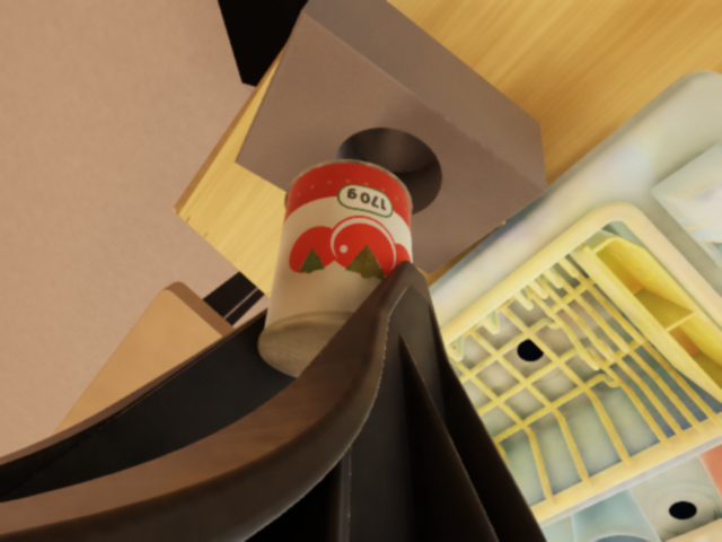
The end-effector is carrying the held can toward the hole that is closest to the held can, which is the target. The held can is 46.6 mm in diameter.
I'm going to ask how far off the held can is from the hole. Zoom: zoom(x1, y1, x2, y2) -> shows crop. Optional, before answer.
zoom(140, 0, 560, 420)
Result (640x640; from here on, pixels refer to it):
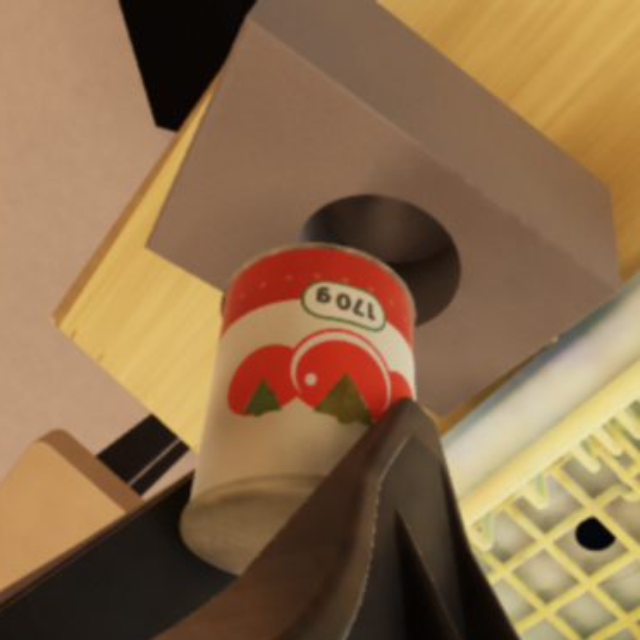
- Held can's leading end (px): [318, 319]
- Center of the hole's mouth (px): [375, 270]
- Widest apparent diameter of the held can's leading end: 195 px
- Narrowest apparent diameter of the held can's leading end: 135 px
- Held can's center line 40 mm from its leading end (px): [309, 462]
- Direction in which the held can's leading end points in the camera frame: [0.03, -0.82, 0.57]
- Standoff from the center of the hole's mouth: 34 mm
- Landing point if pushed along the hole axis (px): [345, 234]
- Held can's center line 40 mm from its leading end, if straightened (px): [275, 453]

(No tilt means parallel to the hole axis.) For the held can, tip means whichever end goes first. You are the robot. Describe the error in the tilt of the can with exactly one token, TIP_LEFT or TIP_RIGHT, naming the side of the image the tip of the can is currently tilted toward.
TIP_LEFT

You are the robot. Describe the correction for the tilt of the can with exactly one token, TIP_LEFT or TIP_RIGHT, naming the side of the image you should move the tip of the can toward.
TIP_RIGHT

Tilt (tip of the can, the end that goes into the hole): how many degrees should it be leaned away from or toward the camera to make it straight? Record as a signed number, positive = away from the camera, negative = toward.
2°

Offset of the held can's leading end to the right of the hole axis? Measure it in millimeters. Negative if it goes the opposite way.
-11

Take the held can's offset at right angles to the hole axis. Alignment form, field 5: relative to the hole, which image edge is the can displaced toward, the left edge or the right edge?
Left edge

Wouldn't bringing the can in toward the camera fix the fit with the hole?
No

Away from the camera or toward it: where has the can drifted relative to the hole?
Toward it
